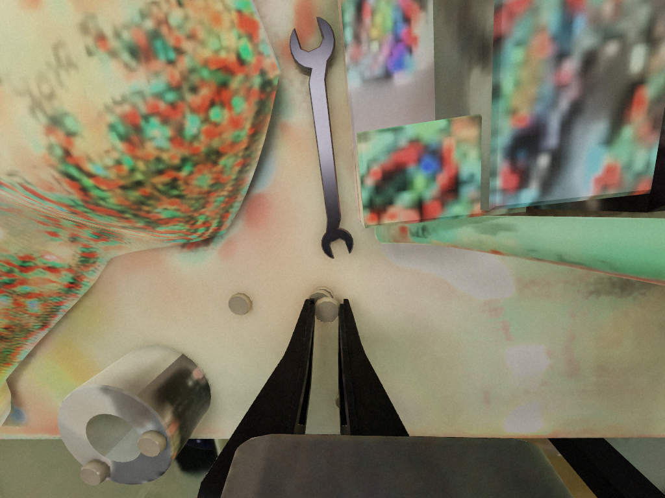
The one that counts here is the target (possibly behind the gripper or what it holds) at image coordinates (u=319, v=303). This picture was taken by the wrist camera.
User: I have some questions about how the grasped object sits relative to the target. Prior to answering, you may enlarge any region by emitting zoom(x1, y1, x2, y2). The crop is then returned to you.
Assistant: zoom(270, 250, 370, 350)
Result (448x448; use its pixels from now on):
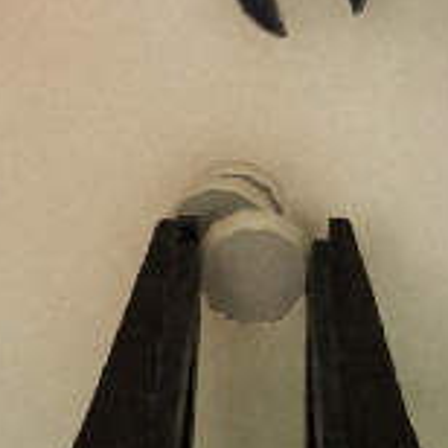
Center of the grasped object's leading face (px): (254, 260)
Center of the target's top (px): (219, 237)
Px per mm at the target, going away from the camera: 6.5
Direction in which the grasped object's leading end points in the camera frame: [-0.01, -0.22, 0.98]
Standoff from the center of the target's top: 3.0 mm
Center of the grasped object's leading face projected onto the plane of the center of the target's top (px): (256, 250)
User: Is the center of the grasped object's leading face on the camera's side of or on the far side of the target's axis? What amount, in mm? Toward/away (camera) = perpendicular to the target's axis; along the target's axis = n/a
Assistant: Far side, 0.4 mm
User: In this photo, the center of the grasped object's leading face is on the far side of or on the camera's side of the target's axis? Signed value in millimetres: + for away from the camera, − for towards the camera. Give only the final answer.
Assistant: 0.4
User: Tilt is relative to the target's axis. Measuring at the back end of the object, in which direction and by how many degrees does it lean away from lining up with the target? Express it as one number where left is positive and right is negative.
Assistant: -5°
